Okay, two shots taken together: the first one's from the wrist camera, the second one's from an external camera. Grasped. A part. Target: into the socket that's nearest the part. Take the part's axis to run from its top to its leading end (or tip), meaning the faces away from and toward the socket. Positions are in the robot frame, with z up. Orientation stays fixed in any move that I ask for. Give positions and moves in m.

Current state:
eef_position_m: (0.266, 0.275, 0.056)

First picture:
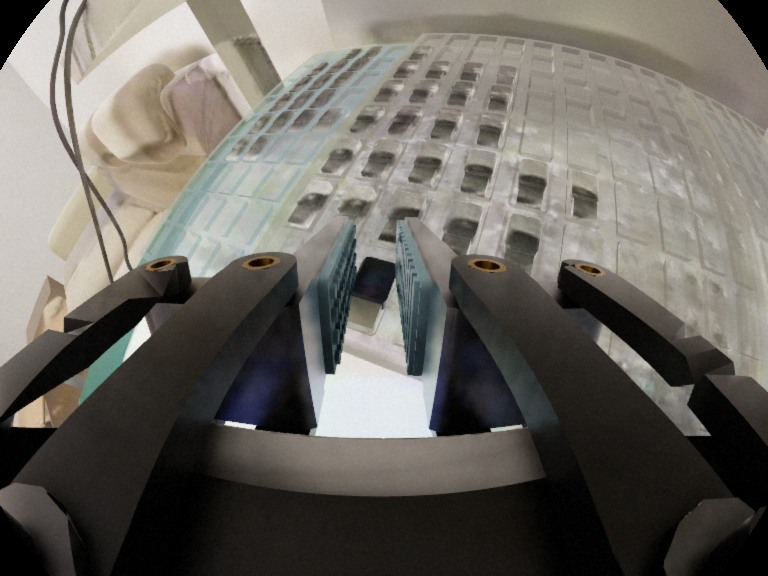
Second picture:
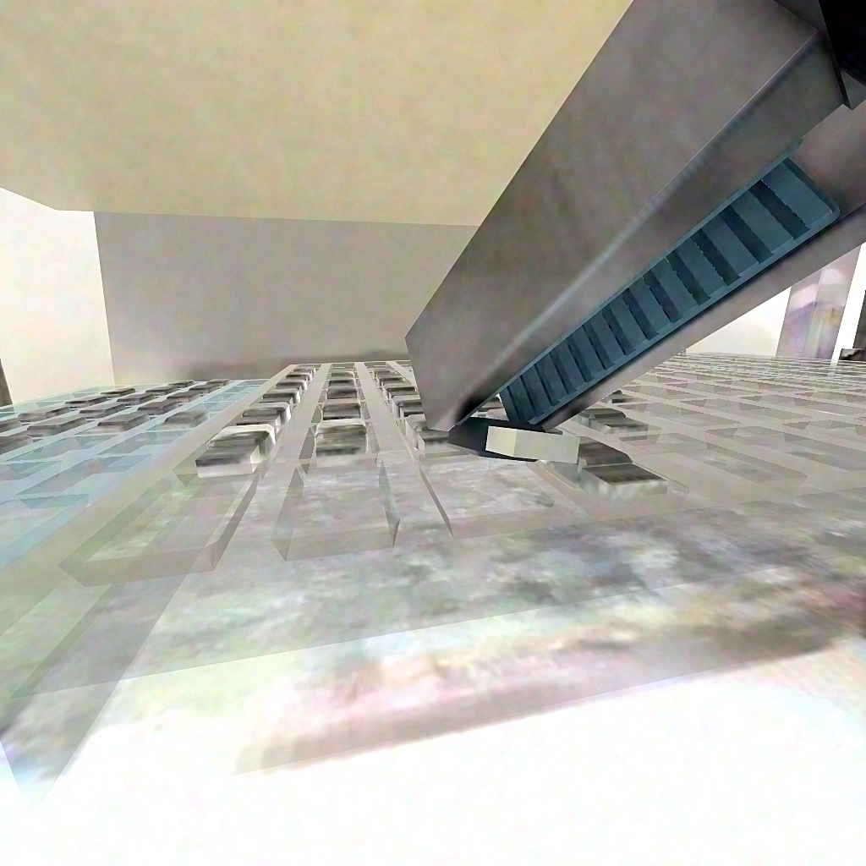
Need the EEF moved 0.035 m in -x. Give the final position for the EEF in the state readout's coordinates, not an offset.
(0.231, 0.275, 0.056)
